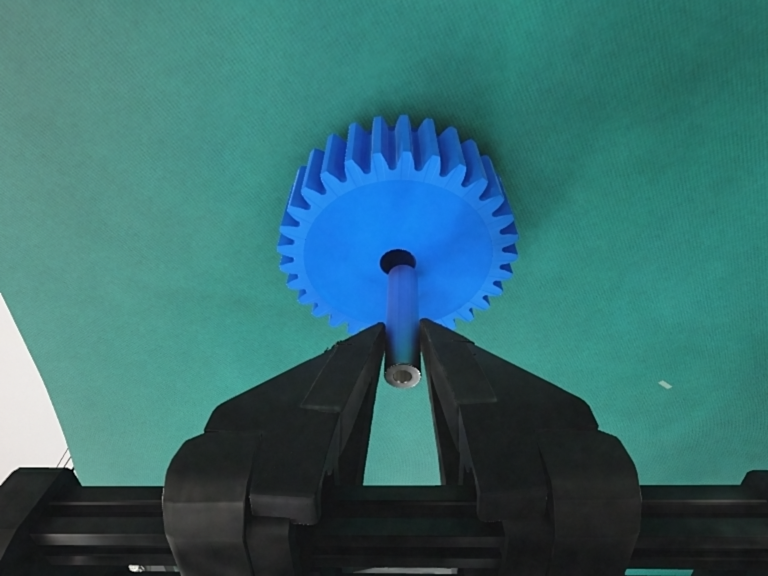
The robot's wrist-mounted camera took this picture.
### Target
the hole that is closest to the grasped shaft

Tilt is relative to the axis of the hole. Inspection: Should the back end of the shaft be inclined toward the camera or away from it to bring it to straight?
The back end should be inclined 4.6° away from the camera.
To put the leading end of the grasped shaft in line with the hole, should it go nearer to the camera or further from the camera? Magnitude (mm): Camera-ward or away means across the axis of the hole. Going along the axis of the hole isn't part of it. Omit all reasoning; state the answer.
Nearer, 3.6 mm
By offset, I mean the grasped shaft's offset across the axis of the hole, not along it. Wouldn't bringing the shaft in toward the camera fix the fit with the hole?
Yes
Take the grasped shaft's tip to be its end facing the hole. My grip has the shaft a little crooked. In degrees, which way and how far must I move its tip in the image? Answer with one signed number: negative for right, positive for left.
1.6°
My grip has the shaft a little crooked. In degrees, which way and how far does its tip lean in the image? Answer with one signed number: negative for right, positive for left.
-1.6°
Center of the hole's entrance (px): (397, 263)
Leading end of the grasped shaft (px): (402, 276)
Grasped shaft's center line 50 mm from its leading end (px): (402, 368)
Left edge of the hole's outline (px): (380, 264)
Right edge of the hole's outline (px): (414, 262)
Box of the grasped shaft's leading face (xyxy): [388, 264, 417, 288]
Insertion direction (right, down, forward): [0.00, -0.68, 0.74]
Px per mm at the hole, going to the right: 2.4
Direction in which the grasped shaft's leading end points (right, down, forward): [0.03, -0.62, 0.79]
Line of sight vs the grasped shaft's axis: 36.7 degrees
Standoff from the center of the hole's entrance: 4.0 mm
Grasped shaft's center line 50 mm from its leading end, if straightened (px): (407, 376)
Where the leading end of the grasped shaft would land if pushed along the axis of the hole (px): (402, 269)
